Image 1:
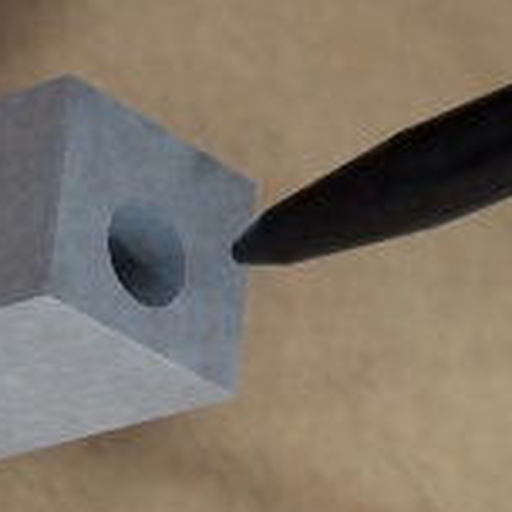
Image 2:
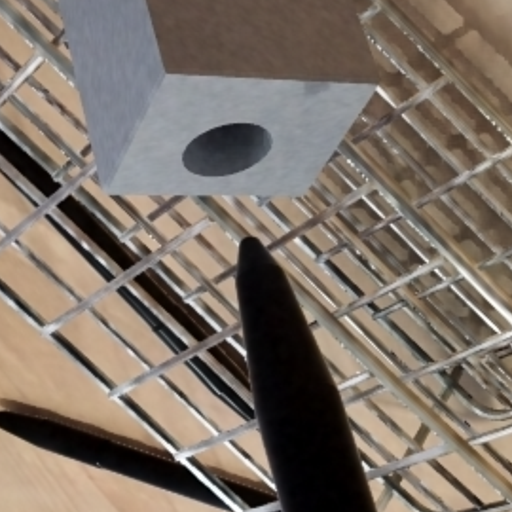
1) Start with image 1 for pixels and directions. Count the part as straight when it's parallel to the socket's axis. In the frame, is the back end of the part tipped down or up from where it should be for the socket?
up

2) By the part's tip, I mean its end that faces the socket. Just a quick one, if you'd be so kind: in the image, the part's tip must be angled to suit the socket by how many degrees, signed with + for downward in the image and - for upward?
-5.0°

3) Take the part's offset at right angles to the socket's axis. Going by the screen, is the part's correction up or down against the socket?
The correction is up on the screen.

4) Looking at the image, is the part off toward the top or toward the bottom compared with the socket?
It's off toward the bottom of the image.

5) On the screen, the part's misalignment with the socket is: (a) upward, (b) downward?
(b) downward
